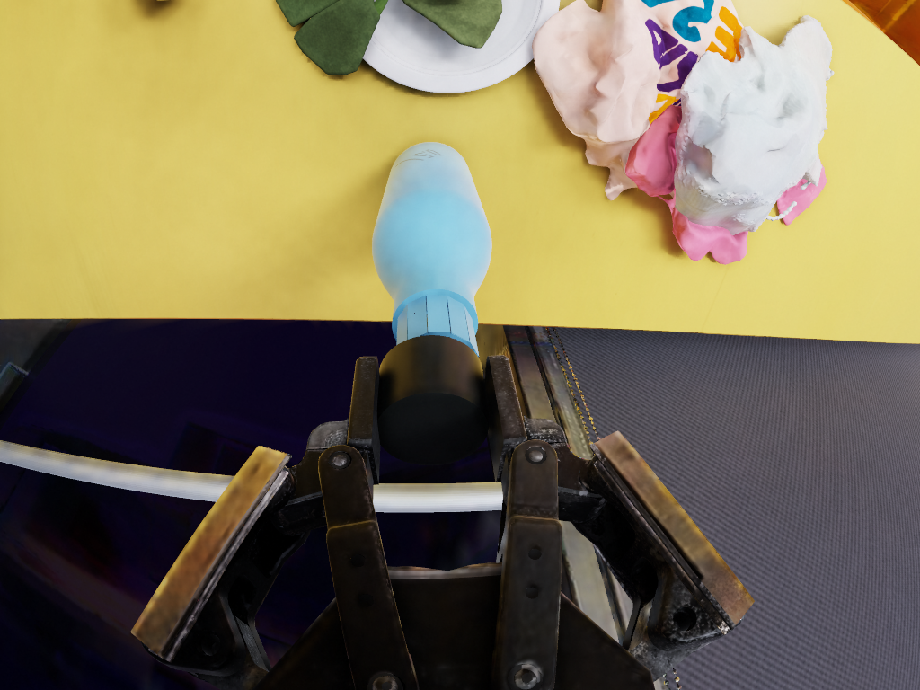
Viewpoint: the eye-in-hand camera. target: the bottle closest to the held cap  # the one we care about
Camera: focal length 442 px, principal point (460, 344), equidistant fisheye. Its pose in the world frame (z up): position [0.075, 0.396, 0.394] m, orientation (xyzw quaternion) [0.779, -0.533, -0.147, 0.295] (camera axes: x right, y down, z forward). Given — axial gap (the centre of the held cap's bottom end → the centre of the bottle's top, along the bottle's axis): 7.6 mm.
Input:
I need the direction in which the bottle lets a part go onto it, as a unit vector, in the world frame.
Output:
[0.00, 0.00, -1.00]
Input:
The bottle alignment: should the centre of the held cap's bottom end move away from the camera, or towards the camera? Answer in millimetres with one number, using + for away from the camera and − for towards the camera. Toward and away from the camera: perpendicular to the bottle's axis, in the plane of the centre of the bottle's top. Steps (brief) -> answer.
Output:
Leading end at (430, 376), bottle at (437, 365)
Gap along the axis ≈ 7.6 mm
Pushed straight on, it lands at (430, 362)
Its miss has a component of 3.8 px towards the camera
Scale that way ≈ 2.02 px/mm
Offset = 3.8 / 2.02 = 1.9 mm
Final answer: 1.9
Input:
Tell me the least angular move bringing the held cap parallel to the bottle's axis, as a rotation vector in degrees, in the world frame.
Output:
[0, 0, 0]
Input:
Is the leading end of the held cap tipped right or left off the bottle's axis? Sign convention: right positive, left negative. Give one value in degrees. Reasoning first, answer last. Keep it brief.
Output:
Leading end at (430, 376)
20 mm back along its center line: (432, 417)
If it were straight, that would be at (433, 417)
The difference has a component of 0.5 px left
At about 3.06 px/mm, that's 0.5 / 3.06 = 0.2 mm
Its back end leans asin(0.2 / 20) = 1° that way, so its leading end points right
Final answer: 1
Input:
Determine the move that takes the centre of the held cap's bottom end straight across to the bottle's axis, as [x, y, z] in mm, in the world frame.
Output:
[-0.7, -3.2, 0.0]
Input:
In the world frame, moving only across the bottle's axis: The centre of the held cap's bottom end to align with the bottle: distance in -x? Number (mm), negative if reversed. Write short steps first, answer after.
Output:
Move right ≈ 2.7 mm, along [0.40, -0.92, 0.00]
Move away from the camera ≈ 1.9 mm, along [-0.92, -0.40, 0.00]
x: 2.7 × 0.4 + 1.9 × -0.92 = -0.7 mm
Final answer: 0.7
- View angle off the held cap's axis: 42 deg
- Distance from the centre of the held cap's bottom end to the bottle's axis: 3.3 mm
